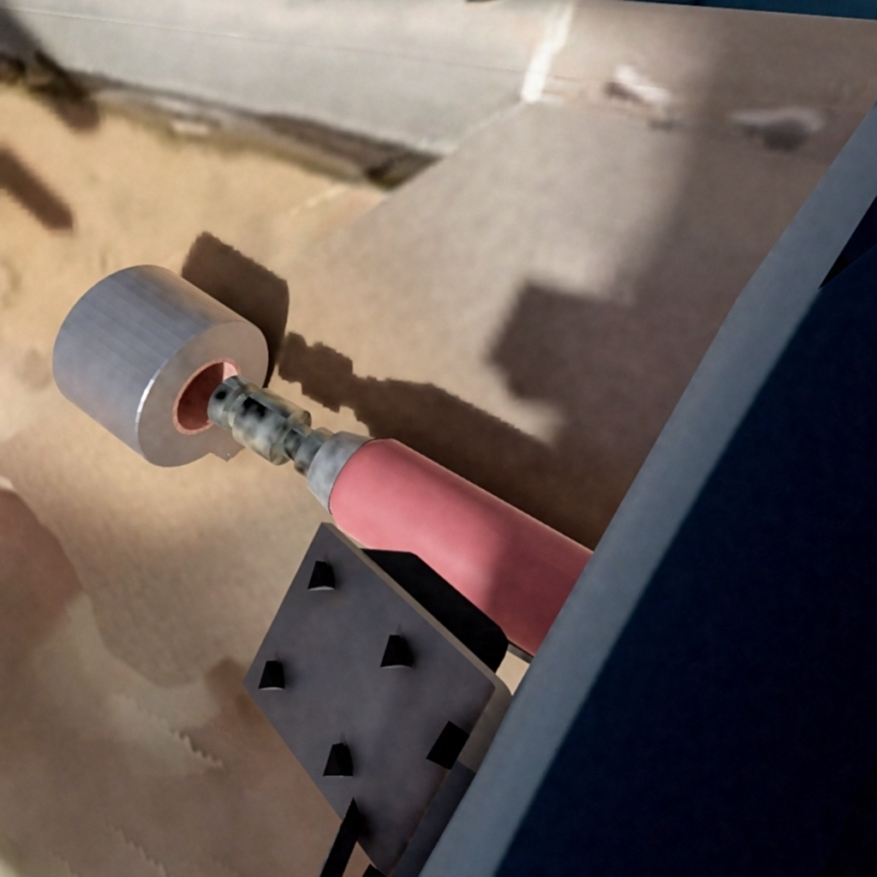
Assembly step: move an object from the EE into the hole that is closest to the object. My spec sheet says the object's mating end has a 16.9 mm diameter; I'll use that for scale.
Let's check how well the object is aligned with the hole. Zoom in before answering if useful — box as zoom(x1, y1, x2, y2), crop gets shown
zoom(60, 230, 410, 580)
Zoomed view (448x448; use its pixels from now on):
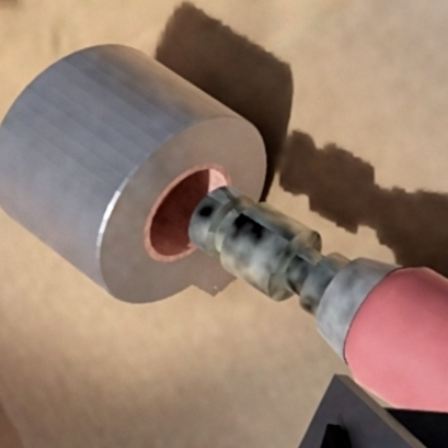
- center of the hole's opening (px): (189, 213)
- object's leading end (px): (211, 214)
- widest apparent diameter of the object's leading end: 69 px
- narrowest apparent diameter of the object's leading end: 39 px
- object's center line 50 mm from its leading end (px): (395, 326)
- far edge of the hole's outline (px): (212, 228)
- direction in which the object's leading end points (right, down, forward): [-0.83, -0.47, 0.30]
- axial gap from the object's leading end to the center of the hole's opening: 7.2 mm
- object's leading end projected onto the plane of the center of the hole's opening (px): (187, 197)
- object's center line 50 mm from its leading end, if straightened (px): (389, 340)
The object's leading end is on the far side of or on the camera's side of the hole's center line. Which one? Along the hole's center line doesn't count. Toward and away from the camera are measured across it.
camera's side
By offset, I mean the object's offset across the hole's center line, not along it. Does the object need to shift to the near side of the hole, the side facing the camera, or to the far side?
far
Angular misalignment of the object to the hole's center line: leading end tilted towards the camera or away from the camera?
away
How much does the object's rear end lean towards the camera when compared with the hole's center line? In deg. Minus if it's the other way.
2
